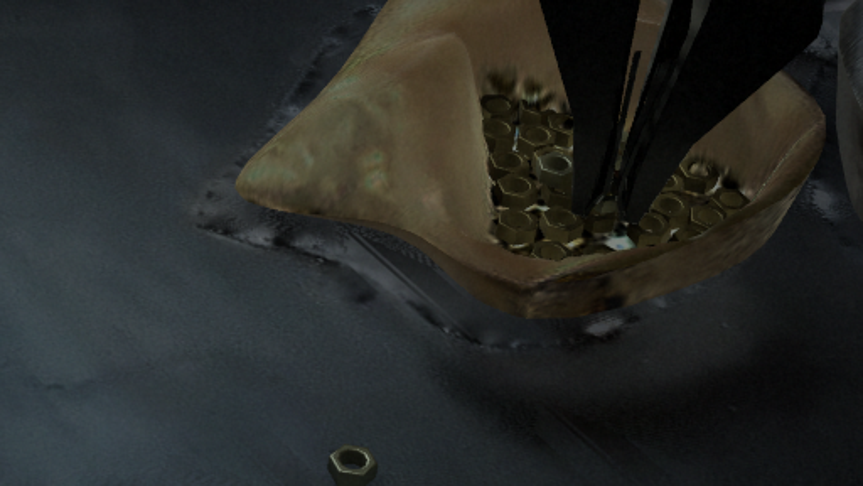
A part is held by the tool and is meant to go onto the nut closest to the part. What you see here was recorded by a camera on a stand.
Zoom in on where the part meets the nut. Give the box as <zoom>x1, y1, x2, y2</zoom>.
<zoom>520, 120, 690, 290</zoom>
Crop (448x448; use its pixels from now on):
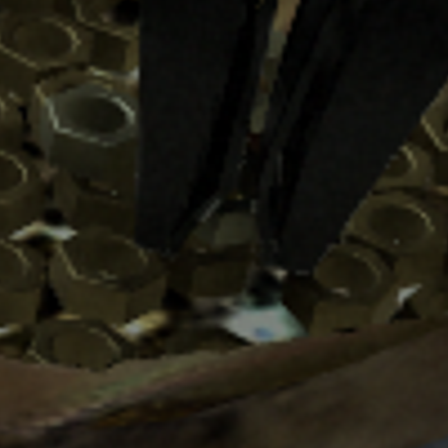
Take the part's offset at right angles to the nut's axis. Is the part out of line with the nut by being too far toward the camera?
Yes
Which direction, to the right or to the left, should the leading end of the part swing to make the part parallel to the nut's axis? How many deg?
Right, 3°
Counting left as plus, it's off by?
-1 mm
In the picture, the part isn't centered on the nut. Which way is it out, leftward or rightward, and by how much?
Rightward, 1 mm
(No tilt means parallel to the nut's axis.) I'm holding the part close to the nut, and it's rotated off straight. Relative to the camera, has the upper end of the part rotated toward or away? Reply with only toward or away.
toward
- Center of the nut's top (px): [205, 231]
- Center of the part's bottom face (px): [219, 209]
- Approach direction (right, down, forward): [-0.13, 0.78, 0.61]
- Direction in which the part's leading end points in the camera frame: [-0.17, 0.69, 0.71]
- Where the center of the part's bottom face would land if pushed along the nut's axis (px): [207, 264]
